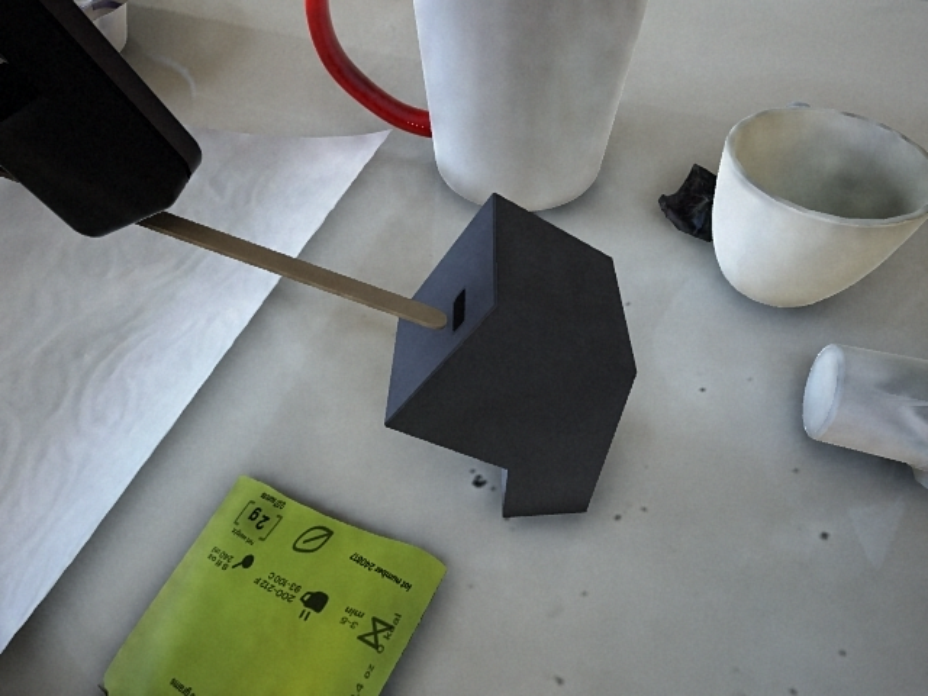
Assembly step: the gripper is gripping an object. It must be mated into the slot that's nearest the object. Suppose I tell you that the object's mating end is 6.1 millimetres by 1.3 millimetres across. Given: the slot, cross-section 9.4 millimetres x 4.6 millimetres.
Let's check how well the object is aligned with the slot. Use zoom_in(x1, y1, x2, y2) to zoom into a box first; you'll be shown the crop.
zoom_in(280, 200, 480, 400)
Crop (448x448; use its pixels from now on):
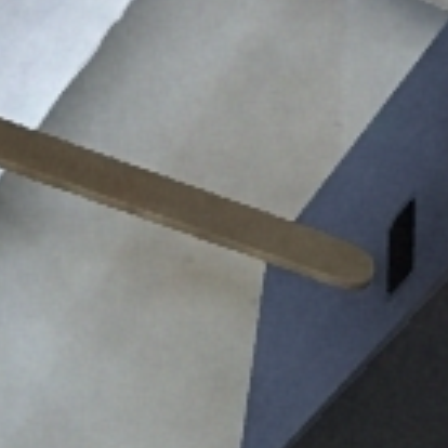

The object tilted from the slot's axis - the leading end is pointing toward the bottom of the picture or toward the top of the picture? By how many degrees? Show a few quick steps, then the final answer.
Leading end at [371, 273]
20 mm back along its center line: [152, 195]
If it were straight, that would be at [162, 180]
The difference has a component of 17.9 px toward the bottom of the picture
At about 11.99 px/mm, that's 17.9 / 11.99 = 1.5 mm
Its tail end leans asin(1.5 / 20) = 4° that way, so its leading end points toward the top of the picture
Answer: up, 4°

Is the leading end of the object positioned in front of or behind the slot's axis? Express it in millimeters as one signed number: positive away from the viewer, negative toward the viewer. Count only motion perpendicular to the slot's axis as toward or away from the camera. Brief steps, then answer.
Leading end at [371, 273], slot at [400, 247]
Gap along the axis ≈ 1.2 mm
Pushed straight in, it lands at [383, 279]
Its miss has a component of 2.3 px away from the viewer
Scale that way ≈ 3.94 px/mm
Offset = 2.3 / 3.94 = 0.6 mm
Answer: 0.6

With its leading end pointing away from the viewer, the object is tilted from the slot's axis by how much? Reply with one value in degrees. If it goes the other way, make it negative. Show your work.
If it were straight, the object would be seen about 70° from end-on
It's seen about 80° from end-on
Its tail end leans 80 - 70 = 10° away from the viewer, so its leading end points toward the viewer
Answer: -10

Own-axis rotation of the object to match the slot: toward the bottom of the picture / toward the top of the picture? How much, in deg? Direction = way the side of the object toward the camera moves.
down, 8°

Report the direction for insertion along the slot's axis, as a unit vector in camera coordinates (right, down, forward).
[0.85, 0.37, 0.38]

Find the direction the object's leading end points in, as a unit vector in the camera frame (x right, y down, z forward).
[0.92, 0.32, 0.22]

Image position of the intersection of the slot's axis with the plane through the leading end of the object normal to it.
[388, 241]
